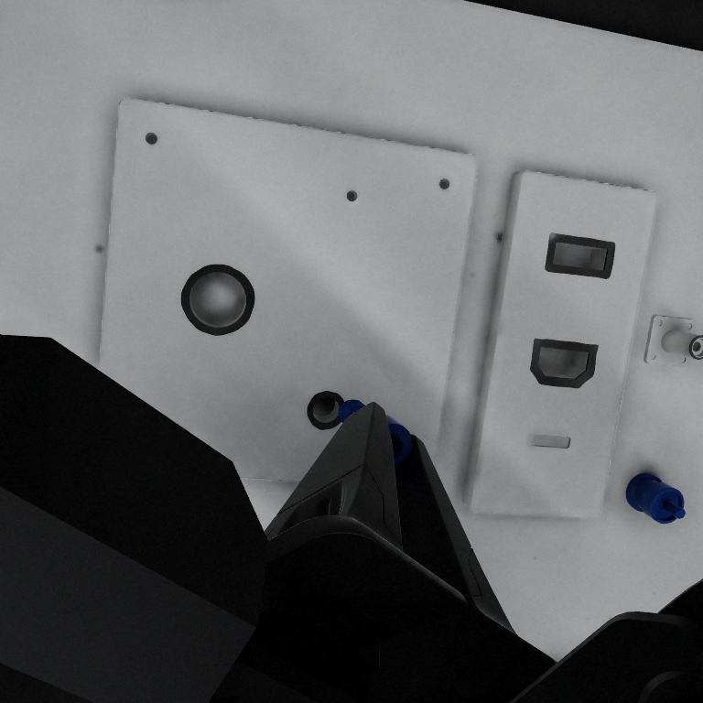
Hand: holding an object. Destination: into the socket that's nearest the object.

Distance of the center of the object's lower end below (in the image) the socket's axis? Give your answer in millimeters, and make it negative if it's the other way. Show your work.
Leading end at (351, 411), socket at (326, 410)
Gap along the axis ≈ 18.2 mm
Pushed straight in, it lands at (340, 398)
Its miss has a component of 11.3 px toward the top of the picture
Scale that way ≈ 3.01 px/mm
Offset = 11.3 / 3.01 = 3.8 mm
Answer: -3.8
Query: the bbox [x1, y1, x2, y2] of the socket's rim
[312, 397, 339, 423]
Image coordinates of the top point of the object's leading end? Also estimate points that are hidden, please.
(351, 398)
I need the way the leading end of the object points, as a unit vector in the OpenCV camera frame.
[-0.37, -0.24, 0.90]
